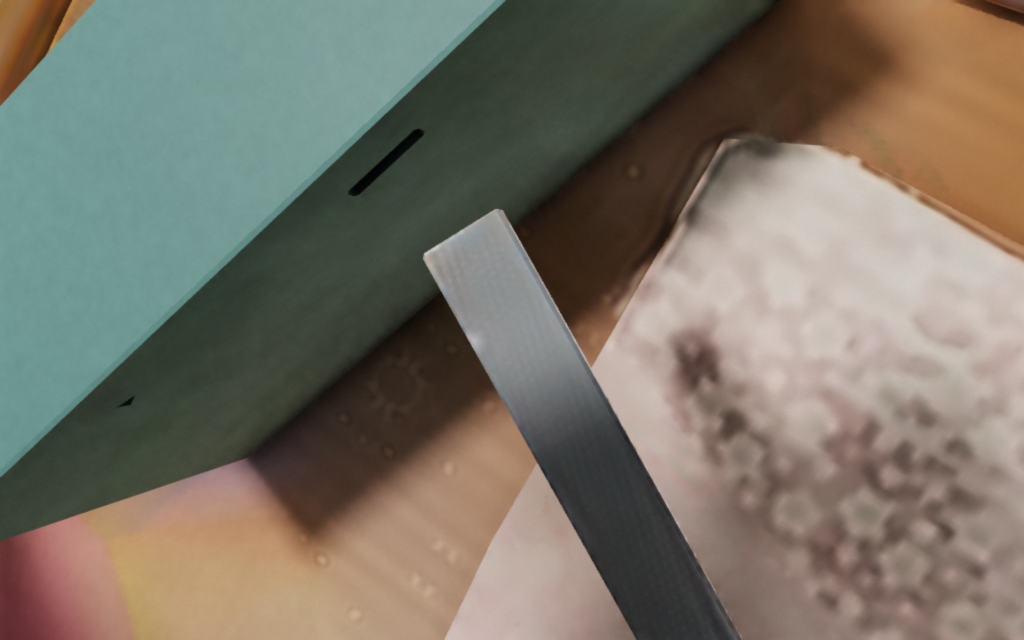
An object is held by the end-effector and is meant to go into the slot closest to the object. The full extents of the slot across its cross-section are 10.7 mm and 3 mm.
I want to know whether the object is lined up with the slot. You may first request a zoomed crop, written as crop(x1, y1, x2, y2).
crop(210, 30, 820, 640)
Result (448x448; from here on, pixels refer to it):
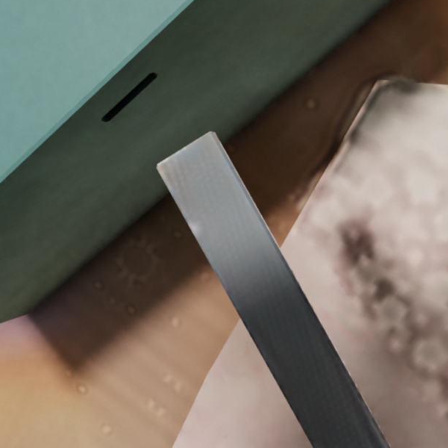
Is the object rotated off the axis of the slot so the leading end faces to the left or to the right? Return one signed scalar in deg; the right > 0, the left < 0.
8.0
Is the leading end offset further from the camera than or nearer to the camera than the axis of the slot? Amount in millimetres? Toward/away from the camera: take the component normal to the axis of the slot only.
Nearer, 3.4 mm
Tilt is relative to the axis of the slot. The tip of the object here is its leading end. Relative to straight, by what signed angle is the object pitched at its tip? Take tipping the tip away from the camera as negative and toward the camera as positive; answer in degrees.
+7.9°
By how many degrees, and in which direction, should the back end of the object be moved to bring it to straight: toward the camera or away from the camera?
7.9°, toward the camera
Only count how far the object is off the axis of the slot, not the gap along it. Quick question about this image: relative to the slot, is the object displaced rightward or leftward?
It's displaced rightward.
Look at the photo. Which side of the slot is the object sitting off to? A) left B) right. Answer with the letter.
B
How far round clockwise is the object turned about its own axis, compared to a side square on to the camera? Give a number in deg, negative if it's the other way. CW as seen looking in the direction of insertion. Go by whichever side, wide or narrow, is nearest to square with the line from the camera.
-14.7
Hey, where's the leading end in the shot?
(183, 147)
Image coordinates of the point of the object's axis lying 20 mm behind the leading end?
(254, 273)
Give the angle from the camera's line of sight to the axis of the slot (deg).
70.0°
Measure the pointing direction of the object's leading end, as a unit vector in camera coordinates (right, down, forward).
[-0.49, -0.87, 0.00]
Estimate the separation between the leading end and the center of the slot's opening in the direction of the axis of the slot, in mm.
11.7 mm
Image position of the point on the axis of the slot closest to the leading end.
(176, 160)
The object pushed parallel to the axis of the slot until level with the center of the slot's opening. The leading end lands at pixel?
(134, 83)
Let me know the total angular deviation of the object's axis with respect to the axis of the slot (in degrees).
11.3°
